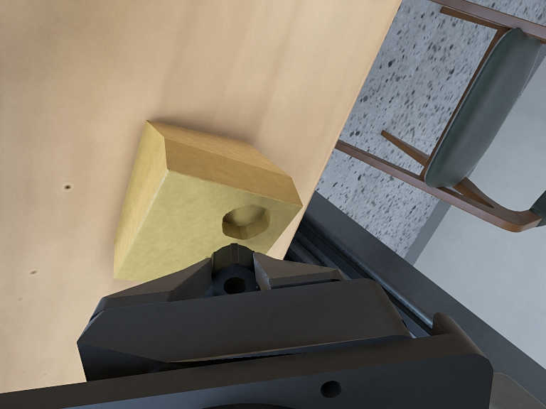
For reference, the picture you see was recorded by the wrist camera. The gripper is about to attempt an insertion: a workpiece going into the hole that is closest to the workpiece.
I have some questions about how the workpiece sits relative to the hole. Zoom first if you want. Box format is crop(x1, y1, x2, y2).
crop(150, 130, 320, 300)
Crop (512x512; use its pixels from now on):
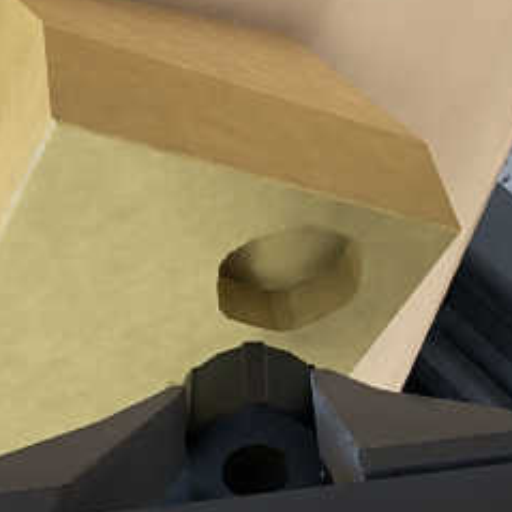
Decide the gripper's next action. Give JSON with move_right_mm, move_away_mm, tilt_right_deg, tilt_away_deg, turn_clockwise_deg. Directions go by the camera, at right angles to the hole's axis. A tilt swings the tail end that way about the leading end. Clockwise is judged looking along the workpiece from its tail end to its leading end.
{"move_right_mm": 9.5, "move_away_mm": -0.7, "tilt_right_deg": 5, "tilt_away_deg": 16, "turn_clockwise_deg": 0}
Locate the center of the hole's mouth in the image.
[290, 279]
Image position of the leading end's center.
[253, 398]
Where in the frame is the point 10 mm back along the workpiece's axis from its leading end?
[255, 443]
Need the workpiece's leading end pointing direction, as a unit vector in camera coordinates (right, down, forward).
[-0.11, -0.49, 0.86]
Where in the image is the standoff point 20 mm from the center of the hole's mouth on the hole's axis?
[316, 378]
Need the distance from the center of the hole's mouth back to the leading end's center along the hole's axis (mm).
20.2
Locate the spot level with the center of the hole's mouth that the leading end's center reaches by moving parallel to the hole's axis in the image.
[231, 296]
